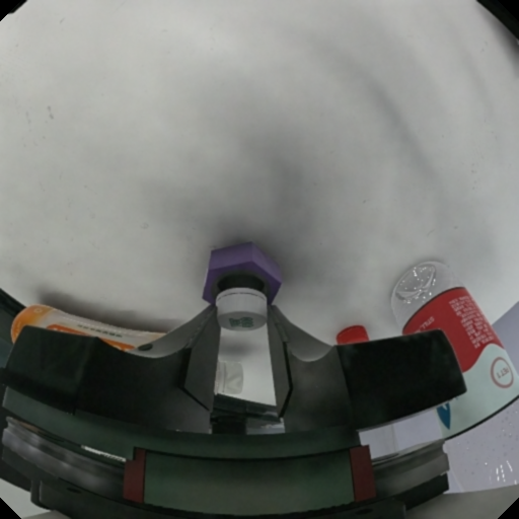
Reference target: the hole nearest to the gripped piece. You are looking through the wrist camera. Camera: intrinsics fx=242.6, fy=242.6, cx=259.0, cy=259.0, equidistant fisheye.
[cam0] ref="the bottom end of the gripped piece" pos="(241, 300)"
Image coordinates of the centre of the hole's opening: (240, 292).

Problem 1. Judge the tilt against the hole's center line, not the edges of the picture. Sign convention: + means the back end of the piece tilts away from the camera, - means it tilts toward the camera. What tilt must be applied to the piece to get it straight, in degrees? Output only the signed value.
-13
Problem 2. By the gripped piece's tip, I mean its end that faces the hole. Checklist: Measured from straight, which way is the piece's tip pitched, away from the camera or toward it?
The tip is pitched 13° toward the camera.
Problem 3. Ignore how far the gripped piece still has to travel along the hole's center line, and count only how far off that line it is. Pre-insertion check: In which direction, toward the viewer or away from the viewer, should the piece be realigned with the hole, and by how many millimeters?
Toward the viewer, 3 mm
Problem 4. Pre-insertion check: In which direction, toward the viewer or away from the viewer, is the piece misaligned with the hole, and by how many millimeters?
Away from the viewer, 3 mm
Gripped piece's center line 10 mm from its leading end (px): (241, 315)
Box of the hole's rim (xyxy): [215, 273, 266, 308]
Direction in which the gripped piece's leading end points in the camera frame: [-0.03, -0.79, 0.62]
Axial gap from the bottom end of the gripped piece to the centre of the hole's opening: 4 mm
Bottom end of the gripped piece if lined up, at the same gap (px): (240, 297)
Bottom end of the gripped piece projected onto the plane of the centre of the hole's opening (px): (241, 295)
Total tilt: 13°
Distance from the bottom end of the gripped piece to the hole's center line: 3 mm
